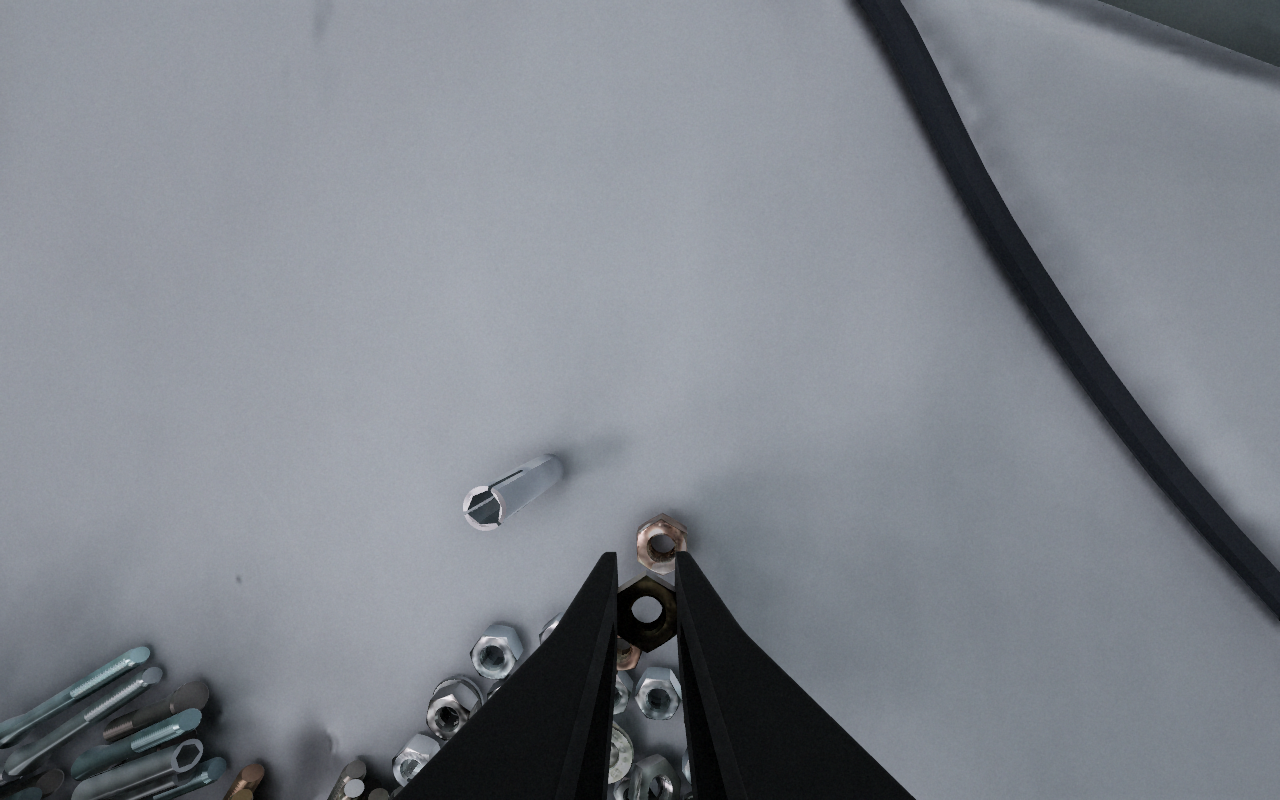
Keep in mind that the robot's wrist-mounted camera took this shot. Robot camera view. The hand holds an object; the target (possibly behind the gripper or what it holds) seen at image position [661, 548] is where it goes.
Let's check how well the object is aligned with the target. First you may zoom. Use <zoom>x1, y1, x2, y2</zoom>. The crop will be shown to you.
<zoom>570, 480, 760, 670</zoom>
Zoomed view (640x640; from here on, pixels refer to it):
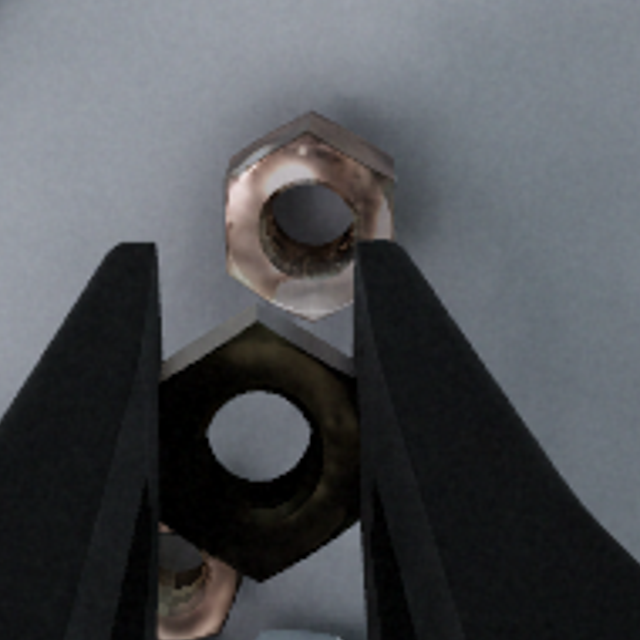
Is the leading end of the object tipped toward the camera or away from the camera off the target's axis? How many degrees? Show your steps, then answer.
If it were straight, the object would be seen about 28° from end-on
It's seen about 16° from end-on
Its tail end leans 28 - 16 = 12° toward the camera, so its leading end points away from the camera
Final answer: Away, 12 degrees
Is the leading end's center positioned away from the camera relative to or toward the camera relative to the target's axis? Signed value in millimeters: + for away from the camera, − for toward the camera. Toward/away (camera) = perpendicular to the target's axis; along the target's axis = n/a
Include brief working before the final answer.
Leading end at x=258, y=422, target at x=309, y=230
Gap along the axis ≈ 28.1 mm
Pushed straight on, it lands at x=286, y=268
Its miss has a component of 41.9 px away from the camera
Scale that way ≈ 10.56 px/mm
Offset = 41.9 / 10.56 = 4.0 mm
Final answer: 4.0
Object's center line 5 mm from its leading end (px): x=259, y=443
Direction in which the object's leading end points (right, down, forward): [0.01, 0.17, 0.99]
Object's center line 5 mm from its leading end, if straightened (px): x=252, y=458
